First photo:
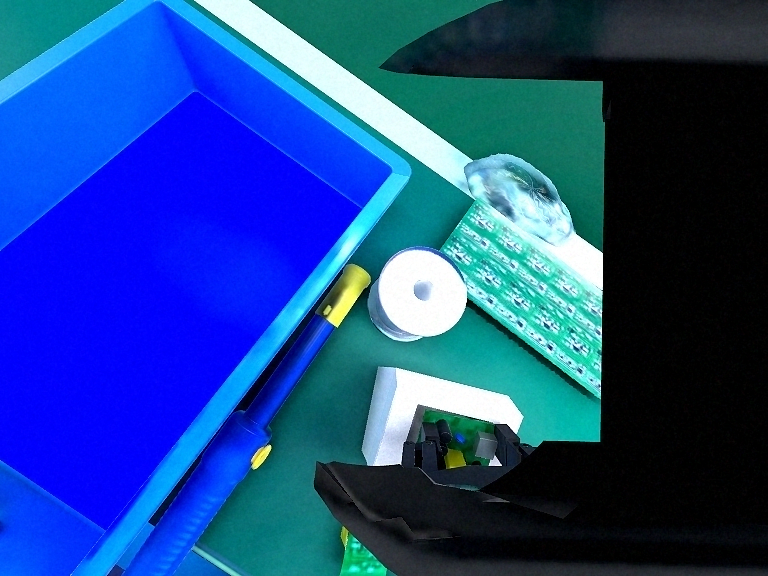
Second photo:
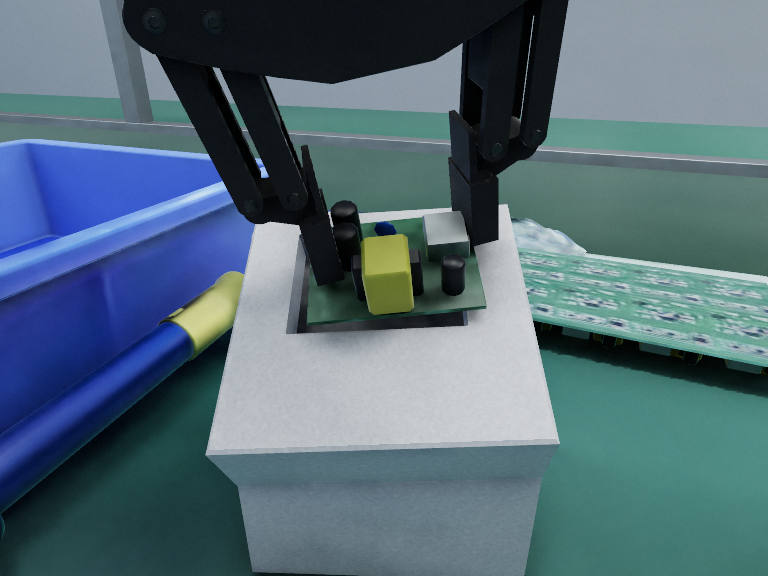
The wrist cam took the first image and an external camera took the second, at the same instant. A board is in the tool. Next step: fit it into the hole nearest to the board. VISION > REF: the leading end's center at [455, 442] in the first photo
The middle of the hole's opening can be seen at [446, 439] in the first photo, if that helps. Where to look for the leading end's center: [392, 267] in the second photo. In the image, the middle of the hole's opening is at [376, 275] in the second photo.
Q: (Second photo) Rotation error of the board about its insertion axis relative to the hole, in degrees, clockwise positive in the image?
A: -3
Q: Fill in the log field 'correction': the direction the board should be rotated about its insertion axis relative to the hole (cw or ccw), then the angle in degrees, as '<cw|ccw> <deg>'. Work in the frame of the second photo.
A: cw 3
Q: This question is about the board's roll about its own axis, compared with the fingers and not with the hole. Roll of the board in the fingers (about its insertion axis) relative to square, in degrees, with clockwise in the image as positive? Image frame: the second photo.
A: 11°
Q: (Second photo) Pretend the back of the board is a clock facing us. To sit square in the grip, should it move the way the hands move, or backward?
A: It should move backward, 11°.
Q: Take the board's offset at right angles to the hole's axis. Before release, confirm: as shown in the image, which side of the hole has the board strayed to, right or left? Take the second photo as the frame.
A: Right
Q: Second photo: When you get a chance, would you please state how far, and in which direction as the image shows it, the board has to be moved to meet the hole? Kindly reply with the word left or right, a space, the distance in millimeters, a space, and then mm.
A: left 5.0 mm
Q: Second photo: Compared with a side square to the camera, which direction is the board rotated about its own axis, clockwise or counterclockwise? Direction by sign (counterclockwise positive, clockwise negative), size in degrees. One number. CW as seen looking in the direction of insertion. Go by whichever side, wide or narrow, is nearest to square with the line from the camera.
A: -3
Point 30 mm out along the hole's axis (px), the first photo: [457, 476]
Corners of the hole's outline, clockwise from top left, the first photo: [417, 404], [493, 422], [474, 472], [401, 455]
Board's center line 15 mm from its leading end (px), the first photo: [461, 459]
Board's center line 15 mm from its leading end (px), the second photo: [387, 230]
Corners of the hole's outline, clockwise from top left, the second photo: [299, 234], [455, 224], [468, 325], [285, 334]
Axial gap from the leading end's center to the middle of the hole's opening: 0.25 cm
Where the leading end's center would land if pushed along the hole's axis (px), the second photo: [393, 272]
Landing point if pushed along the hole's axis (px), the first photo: [454, 439]
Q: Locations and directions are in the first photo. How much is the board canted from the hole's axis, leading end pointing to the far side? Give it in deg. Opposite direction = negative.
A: 1
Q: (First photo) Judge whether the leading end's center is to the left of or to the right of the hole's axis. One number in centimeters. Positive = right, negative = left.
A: 0.46
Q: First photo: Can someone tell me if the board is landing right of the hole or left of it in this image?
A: It's landing right of it.
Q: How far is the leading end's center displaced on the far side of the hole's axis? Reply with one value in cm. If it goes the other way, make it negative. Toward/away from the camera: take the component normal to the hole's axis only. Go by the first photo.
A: 0.19
